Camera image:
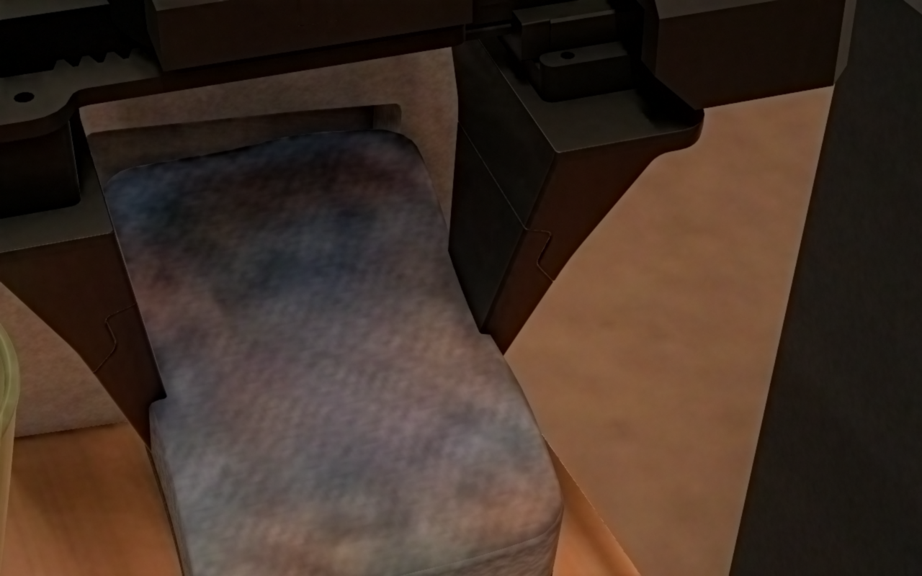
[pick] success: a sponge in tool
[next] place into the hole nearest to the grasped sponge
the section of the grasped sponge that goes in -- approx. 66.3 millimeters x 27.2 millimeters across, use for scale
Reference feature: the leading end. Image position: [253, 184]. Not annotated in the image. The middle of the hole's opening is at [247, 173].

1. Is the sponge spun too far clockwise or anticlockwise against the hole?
anticlockwise
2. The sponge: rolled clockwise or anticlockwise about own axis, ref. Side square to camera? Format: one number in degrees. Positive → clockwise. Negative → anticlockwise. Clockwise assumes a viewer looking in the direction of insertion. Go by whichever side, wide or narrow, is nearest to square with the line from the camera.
11.7
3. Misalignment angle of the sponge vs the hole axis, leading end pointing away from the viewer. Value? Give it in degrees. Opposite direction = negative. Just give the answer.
-12.0
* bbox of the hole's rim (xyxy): [84, 101, 402, 247]
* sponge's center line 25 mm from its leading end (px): [281, 269]
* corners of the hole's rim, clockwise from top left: [84, 131], [402, 101], [395, 212], [90, 247]
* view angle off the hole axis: 33.3°
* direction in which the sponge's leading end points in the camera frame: [-0.30, -0.72, 0.63]
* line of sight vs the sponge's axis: 45.8°
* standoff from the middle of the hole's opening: 5 mm
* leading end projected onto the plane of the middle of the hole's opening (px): [247, 173]
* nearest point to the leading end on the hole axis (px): [252, 185]
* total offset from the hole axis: 0 mm
